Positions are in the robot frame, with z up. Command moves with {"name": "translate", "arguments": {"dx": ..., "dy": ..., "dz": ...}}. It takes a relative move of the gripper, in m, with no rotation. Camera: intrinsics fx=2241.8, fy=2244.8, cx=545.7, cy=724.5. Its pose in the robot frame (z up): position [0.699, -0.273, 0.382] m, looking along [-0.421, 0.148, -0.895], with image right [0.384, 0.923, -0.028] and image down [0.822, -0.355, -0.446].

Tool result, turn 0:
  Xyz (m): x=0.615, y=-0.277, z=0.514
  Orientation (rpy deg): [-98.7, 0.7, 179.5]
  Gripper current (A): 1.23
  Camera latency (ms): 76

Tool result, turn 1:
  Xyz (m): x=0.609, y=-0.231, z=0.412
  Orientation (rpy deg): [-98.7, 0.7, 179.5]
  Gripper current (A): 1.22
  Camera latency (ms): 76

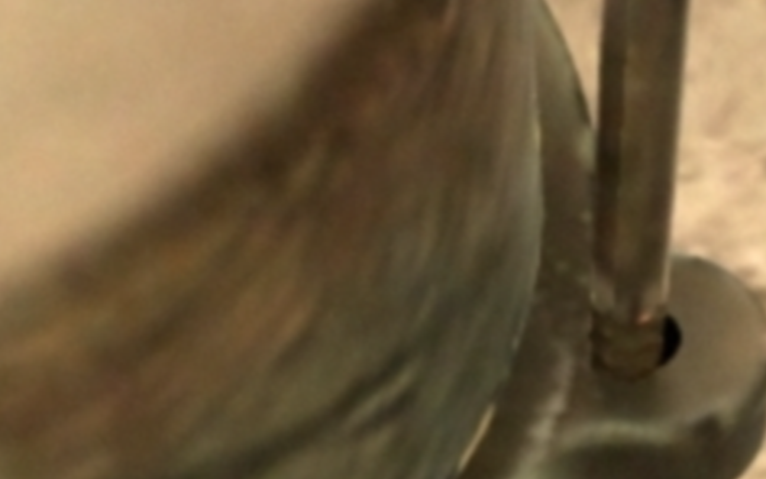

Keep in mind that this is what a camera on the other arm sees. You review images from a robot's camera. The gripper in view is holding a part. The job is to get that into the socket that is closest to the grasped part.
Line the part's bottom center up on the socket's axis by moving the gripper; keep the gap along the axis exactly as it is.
{"name": "translate", "arguments": {"dx": -0.001, "dy": 0.002, "dz": 0.000}}
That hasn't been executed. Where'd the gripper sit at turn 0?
x=0.615, y=-0.277, z=0.514
